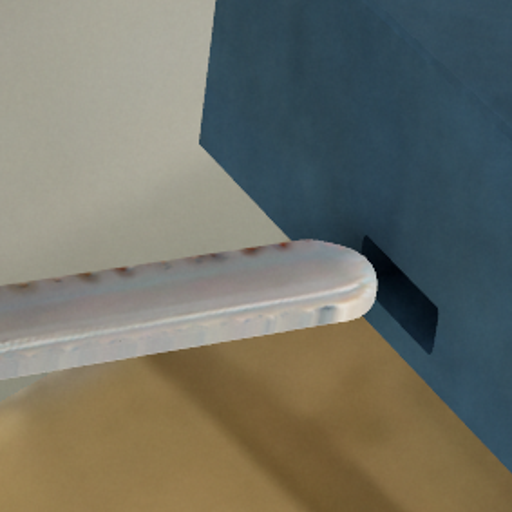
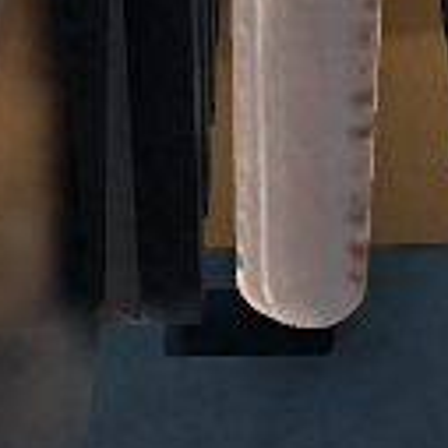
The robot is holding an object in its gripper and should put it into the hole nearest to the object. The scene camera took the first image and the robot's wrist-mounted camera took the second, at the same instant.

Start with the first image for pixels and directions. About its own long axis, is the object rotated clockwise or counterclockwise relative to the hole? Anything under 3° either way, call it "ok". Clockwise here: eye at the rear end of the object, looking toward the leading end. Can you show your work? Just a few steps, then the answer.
Across its leading end, its midline runs from (359, 251) to (387, 298)
Matched to the hole, that would run from (358, 254) to (388, 295)
So it's rolled about 8° clockwise
=> clockwise

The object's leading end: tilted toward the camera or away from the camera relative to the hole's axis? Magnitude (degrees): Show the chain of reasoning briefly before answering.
If it were straight, the object would be seen about 61° from end-on
It's seen about 67° from end-on
Its rear end leans 67 - 61 = 6° away from the camera, so its leading end points toward the camera
=> toward, 6°

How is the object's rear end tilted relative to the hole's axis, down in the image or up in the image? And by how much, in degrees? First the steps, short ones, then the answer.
Leading end at (373, 274)
30 mm back along its center line: (62, 324)
If it were straight, that would be at (80, 345)
The difference has a component of 25.3 px up in the image
At about 11.35 px/mm, that's 25.3 / 11.35 = 2.2 mm
Its rear end leans asin(2.2 / 30) = 4° that way, so its leading end points down in the image
=> up, 4°

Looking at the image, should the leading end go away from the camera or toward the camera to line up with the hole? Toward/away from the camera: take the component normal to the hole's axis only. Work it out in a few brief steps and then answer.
The first image: leading end at (373, 274), hole at (397, 294)
The second image: leading end at (296, 316), hole at (249, 321)
Let g be the gap along the axis, d the offset away from the first image's camera, and s the offset downward in the first image
s ≈ -2.3 mm
In the first image it looks 1.7 mm out along the axis: 0.87 g + 0.49 d = 1.7
In the second image it looks 3.6 mm across the axis (right is positive): 0.91 d - 0.42 s = 3.6
Solving: g = 0.3 mm, d = 2.9 mm
=> toward
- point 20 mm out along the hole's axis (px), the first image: (206, 341)
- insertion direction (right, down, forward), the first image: [0.77, -0.20, 0.60]
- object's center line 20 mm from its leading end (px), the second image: (299, 139)
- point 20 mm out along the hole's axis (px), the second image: (212, 147)
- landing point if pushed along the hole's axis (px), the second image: (296, 319)
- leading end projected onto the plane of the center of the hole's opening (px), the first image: (376, 274)
